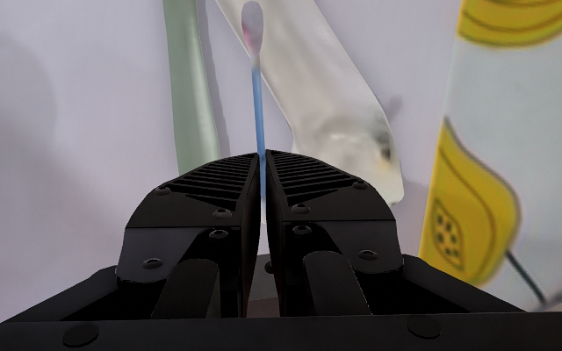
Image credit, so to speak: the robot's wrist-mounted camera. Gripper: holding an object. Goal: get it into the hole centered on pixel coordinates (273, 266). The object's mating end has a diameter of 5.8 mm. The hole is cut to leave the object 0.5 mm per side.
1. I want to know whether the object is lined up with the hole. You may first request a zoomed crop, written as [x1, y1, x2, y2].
[190, 140, 370, 320]
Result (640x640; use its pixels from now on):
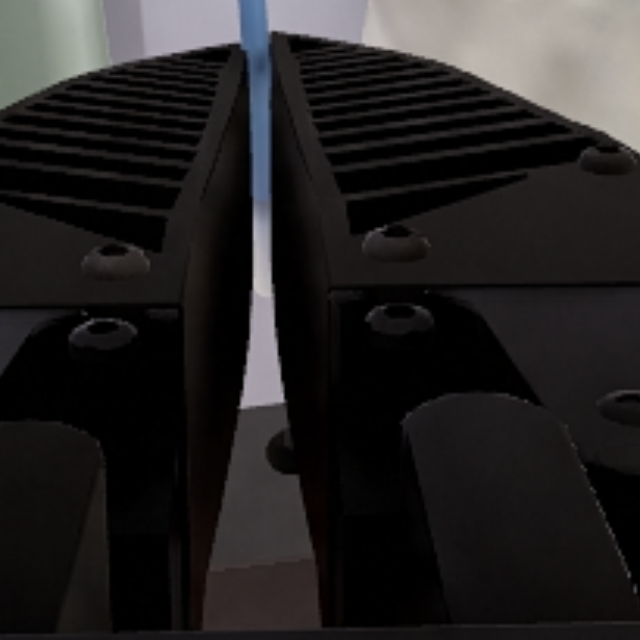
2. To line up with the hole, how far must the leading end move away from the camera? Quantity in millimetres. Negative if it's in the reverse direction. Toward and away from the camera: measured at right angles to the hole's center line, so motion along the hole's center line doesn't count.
-7.6
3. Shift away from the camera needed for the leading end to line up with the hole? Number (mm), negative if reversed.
-7.6
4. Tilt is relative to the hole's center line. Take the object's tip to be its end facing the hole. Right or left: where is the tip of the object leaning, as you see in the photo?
left
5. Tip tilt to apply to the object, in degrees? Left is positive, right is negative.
-5°
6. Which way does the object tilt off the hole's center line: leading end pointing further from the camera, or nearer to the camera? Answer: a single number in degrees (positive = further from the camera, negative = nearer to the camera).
5
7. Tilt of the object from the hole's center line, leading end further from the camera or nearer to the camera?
further
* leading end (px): (271, 289)
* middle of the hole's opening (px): (296, 449)
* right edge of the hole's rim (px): (328, 443)
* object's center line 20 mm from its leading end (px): (261, 146)
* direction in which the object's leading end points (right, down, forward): [0.03, 0.75, 0.66]
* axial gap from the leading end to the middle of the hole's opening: 16.5 mm
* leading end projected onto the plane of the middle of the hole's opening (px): (293, 396)
